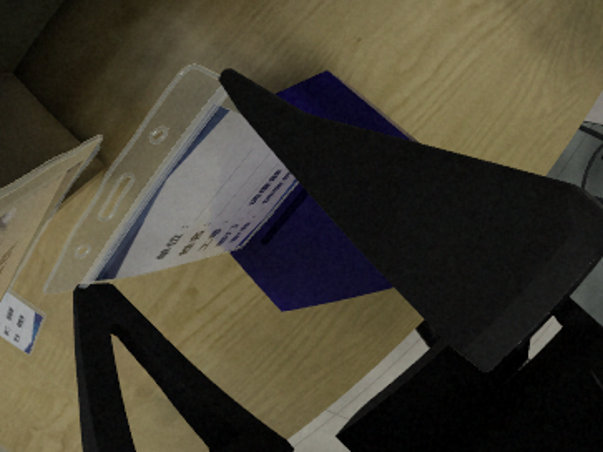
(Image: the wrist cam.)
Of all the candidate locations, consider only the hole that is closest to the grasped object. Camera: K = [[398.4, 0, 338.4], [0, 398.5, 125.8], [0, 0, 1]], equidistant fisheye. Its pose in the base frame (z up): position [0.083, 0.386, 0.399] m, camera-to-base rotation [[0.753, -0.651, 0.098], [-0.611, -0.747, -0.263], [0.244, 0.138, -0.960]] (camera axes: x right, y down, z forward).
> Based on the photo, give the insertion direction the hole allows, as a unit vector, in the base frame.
[0.28, -0.55, -0.79]
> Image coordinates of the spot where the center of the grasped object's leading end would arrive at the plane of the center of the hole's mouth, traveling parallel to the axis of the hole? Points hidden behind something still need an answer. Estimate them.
[309, 193]
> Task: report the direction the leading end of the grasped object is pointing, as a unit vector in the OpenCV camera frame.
[0.24, 0.15, 0.96]
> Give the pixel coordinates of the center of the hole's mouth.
[302, 195]
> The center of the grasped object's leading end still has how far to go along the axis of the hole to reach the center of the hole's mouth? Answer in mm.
25 mm
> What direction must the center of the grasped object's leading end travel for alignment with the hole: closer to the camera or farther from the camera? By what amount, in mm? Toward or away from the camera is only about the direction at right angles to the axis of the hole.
5 mm farther
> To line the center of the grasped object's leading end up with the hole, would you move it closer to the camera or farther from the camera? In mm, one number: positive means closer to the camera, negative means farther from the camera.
-5
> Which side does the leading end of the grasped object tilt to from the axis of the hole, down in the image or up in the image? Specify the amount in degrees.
0.9 degrees down
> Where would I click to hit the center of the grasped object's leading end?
[287, 195]
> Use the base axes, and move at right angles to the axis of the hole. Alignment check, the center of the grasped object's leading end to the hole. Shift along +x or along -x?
-x
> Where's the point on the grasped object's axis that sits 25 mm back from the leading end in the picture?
[266, 195]
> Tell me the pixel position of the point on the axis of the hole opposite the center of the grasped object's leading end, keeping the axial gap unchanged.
[279, 197]
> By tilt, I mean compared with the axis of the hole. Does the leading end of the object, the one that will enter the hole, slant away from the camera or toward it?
away
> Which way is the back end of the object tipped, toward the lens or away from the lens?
Toward the lens
